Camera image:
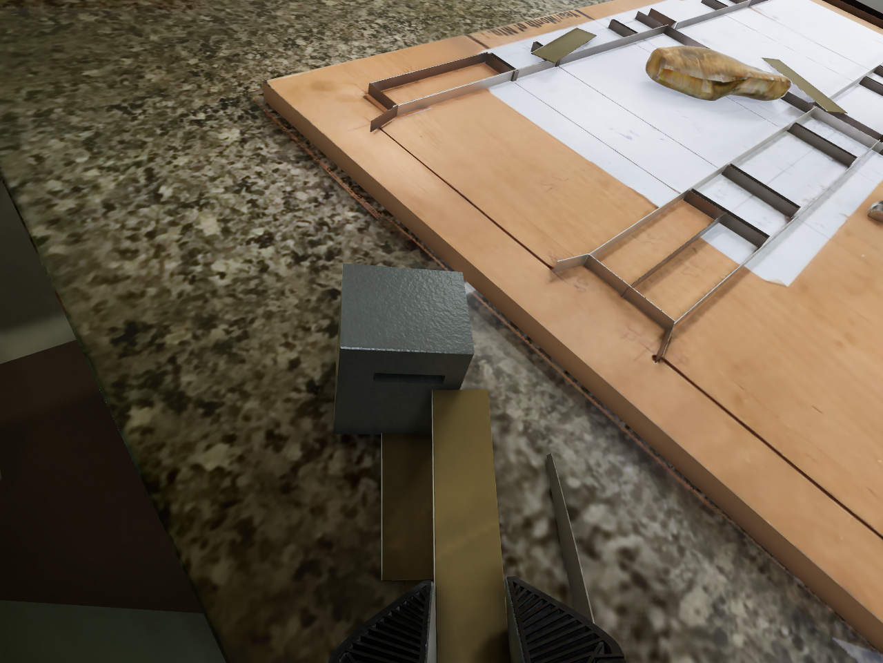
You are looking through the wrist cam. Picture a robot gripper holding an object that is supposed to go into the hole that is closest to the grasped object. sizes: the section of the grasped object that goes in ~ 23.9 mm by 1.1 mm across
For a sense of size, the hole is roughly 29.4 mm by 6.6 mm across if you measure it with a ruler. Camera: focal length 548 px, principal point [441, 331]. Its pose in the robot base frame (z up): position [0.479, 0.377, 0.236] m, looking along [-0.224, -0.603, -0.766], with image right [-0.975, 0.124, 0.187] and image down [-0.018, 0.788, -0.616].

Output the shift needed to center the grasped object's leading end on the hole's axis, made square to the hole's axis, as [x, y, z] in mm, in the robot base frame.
[22.1, -0.9, 4.6]

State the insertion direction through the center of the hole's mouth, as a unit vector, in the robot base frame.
[-0.04, -1.00, 0.00]

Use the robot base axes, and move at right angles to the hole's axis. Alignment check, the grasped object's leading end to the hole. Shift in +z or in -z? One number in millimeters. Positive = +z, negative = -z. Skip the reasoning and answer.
4.6

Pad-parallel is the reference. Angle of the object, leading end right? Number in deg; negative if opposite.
0

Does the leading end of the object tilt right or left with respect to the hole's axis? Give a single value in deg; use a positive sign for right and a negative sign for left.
4

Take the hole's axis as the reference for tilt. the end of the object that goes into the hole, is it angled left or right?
right

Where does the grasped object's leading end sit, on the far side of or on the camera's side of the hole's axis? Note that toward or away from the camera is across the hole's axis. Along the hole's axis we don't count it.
far side

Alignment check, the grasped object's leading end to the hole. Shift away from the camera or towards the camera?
towards

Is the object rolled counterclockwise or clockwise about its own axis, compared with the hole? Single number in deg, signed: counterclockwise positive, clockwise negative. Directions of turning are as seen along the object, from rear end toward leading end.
11

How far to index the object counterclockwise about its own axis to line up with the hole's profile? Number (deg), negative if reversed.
-11
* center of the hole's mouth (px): [409, 378]
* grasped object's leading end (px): [459, 390]
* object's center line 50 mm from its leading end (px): [465, 507]
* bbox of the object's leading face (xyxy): [432, 389, 487, 391]
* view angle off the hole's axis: 57°
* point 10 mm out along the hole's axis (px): [410, 399]
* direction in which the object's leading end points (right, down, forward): [-0.02, -0.79, 0.61]
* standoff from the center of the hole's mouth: 1.9 mm
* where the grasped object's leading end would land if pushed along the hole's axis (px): [459, 386]
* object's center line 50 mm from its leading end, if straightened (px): [473, 506]
